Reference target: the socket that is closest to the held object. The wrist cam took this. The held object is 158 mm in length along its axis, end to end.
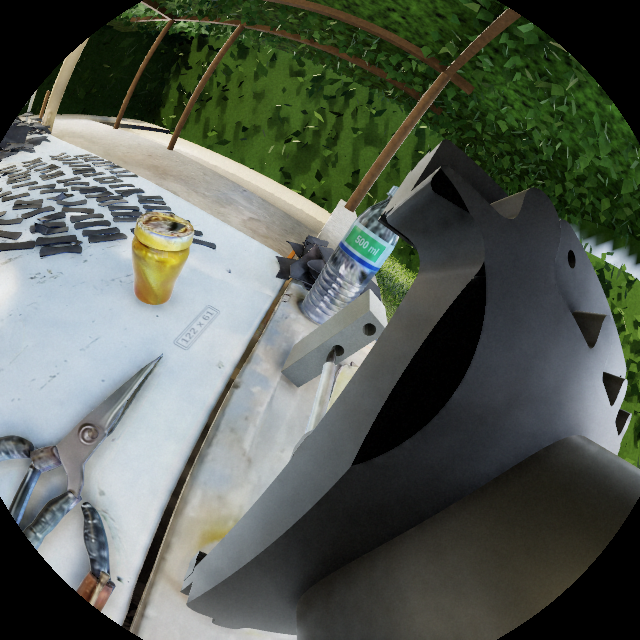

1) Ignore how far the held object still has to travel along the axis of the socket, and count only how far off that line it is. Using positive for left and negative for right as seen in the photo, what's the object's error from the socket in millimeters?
+3 mm
